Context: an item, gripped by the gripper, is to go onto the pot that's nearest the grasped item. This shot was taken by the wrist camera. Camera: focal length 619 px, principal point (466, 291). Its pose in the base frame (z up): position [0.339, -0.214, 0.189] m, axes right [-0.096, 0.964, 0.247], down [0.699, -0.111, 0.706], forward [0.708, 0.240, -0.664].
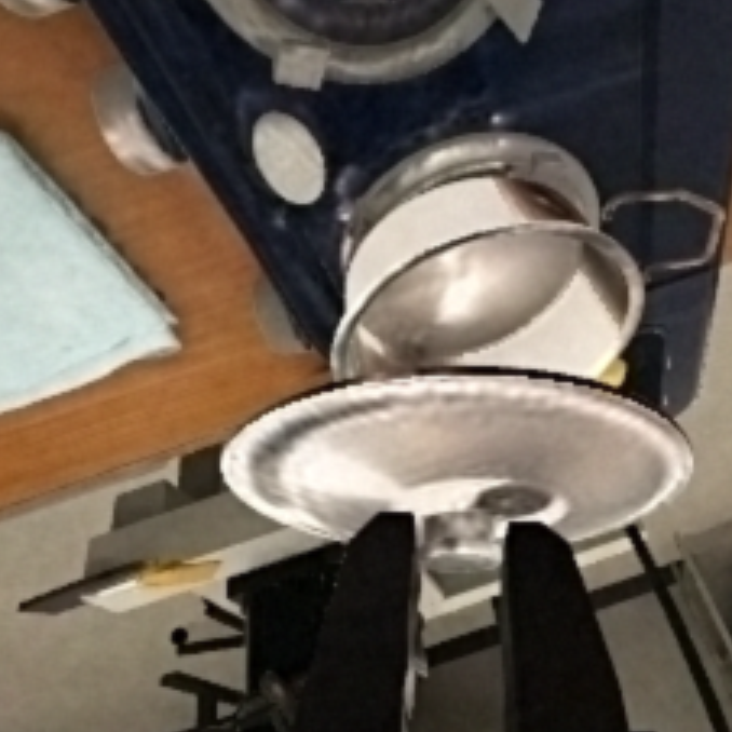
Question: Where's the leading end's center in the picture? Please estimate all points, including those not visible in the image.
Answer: (460, 480)
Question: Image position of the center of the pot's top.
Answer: (492, 349)
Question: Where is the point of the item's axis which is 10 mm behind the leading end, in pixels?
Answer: (460, 528)
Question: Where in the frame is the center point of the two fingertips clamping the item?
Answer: (459, 531)
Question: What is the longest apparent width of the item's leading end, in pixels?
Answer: 469 px
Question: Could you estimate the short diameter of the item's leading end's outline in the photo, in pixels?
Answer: 181 px
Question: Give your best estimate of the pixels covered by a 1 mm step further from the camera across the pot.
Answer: 2.0
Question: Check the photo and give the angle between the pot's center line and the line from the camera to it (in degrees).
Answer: 54°
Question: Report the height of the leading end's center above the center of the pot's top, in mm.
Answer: 46 mm
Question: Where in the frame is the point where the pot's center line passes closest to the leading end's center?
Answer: (545, 496)
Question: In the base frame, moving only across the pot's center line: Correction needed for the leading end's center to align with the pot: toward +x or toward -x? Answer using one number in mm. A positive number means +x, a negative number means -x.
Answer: 17
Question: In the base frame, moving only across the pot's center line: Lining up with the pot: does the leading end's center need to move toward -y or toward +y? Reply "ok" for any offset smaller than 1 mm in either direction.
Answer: +y
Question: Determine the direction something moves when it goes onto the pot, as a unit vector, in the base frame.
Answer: [0.00, 0.00, -1.00]
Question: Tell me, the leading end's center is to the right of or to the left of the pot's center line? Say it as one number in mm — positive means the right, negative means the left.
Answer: -17
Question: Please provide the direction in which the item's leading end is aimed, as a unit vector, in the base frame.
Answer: [-0.12, 0.23, -0.97]
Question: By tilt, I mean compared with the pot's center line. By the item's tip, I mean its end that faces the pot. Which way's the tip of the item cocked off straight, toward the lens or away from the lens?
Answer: Toward
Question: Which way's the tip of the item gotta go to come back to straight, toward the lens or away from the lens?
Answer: Away
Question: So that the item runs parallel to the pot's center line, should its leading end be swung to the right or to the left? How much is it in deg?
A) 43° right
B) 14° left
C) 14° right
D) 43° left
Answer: B
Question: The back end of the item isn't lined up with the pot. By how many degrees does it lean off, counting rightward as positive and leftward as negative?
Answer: -14°
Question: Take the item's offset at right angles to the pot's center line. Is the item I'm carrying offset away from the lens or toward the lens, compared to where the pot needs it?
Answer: It's offset toward the lens.
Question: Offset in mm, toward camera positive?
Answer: 22 mm
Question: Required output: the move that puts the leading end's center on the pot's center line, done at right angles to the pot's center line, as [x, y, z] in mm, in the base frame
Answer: [16.6, 22.4, 0.0]
